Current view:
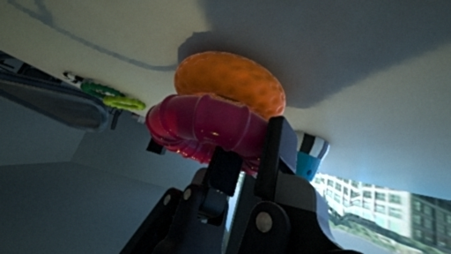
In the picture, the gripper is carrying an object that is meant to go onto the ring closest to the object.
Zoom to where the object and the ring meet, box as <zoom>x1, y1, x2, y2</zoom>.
<zoom>140, 10, 350, 220</zoom>
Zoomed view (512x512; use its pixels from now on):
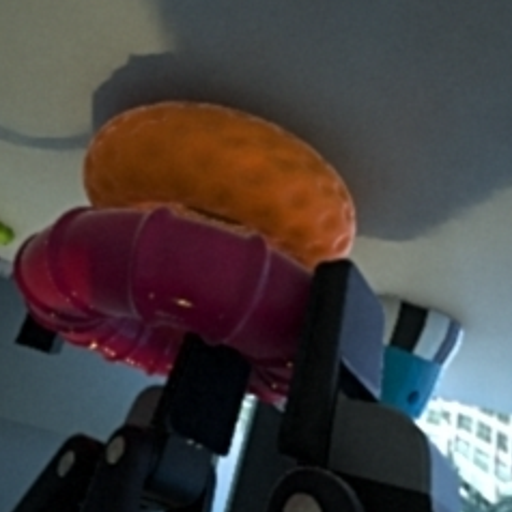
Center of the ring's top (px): (205, 250)
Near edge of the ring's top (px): (220, 199)
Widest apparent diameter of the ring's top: 236 px
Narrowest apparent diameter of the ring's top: 78 px
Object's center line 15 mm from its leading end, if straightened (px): (182, 335)
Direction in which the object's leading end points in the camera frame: [0.25, -0.87, 0.42]

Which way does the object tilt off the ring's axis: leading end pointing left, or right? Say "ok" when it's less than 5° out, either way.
ok
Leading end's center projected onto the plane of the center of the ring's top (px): (209, 248)

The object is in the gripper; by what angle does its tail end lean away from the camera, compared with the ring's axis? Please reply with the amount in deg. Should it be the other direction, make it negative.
-11.7

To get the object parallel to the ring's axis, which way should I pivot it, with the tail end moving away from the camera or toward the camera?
Away
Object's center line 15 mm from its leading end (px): (183, 333)

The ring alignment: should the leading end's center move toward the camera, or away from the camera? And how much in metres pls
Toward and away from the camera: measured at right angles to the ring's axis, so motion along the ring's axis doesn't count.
Unclear from this view: somewhere between 0.0020 m toward and 0.0080 m away. A closer look or another angle would help.
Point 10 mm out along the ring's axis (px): (196, 278)
